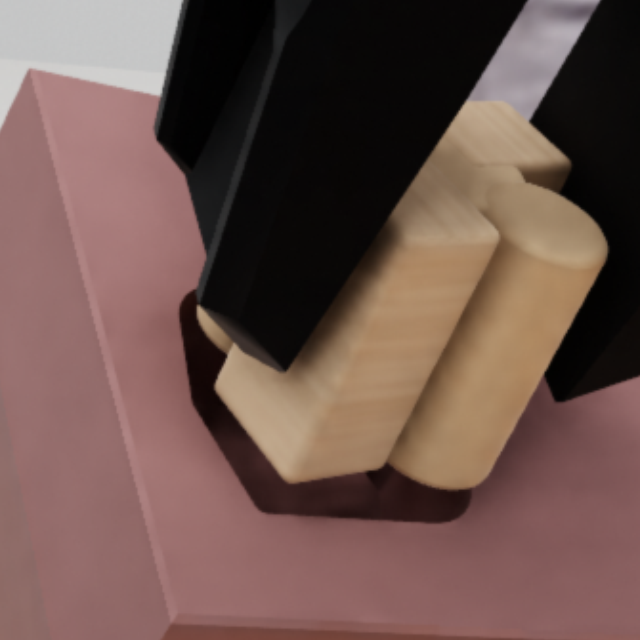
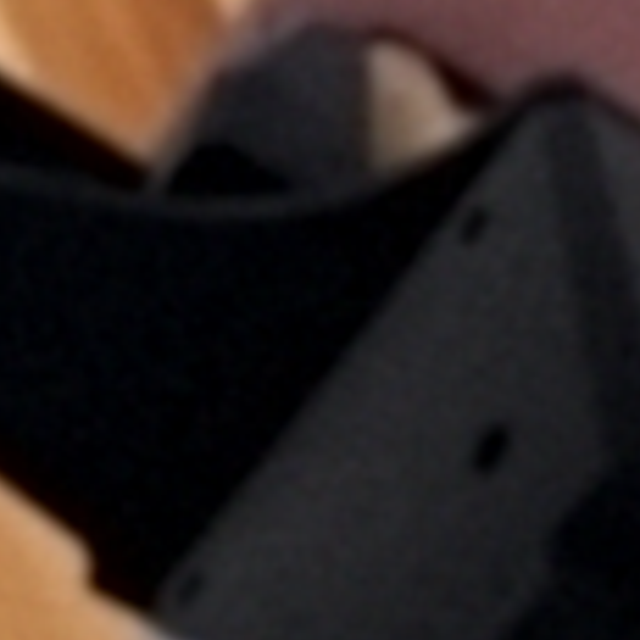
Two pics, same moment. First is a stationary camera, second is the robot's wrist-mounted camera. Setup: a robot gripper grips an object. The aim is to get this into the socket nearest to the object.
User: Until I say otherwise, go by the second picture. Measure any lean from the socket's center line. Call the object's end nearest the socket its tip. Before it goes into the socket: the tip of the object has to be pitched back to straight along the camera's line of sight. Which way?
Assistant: Toward the lens

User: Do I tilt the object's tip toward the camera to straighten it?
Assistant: Yes.

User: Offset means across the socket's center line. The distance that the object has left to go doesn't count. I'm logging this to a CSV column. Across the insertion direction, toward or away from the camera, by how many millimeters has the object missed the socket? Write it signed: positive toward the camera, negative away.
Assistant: -0.6

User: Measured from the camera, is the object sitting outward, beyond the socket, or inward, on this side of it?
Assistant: Outward

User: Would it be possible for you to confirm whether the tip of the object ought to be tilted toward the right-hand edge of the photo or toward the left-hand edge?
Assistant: It ought to be tilted toward the right-hand edge.
